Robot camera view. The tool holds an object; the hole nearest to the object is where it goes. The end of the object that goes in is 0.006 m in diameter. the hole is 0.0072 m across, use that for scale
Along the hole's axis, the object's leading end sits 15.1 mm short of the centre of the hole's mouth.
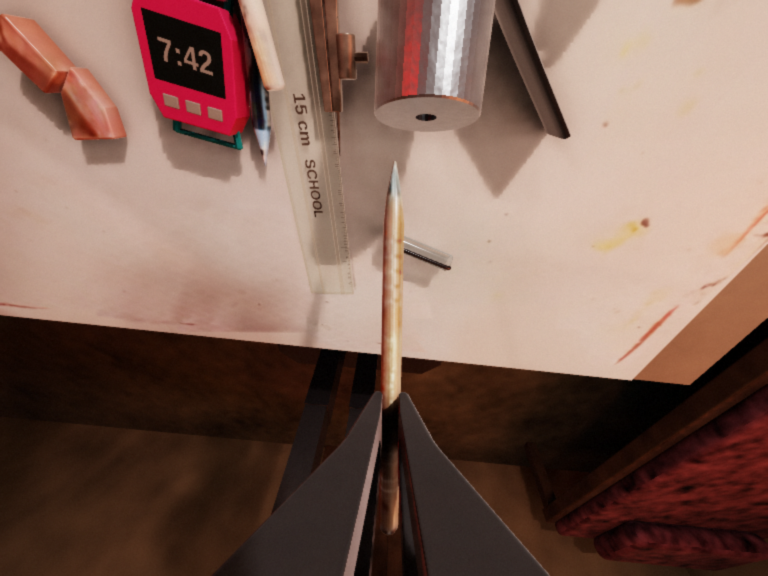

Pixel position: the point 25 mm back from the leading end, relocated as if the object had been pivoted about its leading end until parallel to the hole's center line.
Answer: [390, 234]

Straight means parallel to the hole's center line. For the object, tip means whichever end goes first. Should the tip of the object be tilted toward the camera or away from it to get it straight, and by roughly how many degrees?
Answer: Toward the camera, 12°

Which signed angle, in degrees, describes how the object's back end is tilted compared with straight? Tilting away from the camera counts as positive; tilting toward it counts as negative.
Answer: -12°

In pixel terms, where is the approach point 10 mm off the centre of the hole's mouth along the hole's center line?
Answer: [423, 149]

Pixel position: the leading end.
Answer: [394, 161]

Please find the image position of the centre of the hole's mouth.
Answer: [426, 117]

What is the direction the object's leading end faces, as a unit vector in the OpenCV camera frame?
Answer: [0.02, -1.00, -0.07]

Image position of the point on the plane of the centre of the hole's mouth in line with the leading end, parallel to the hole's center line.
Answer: [397, 112]

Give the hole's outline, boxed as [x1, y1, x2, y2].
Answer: [415, 114, 436, 120]

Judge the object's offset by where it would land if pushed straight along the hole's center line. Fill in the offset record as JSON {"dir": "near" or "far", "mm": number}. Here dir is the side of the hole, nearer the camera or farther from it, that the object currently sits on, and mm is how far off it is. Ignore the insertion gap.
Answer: {"dir": "near", "mm": 4.6}

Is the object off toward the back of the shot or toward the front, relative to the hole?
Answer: Toward the front
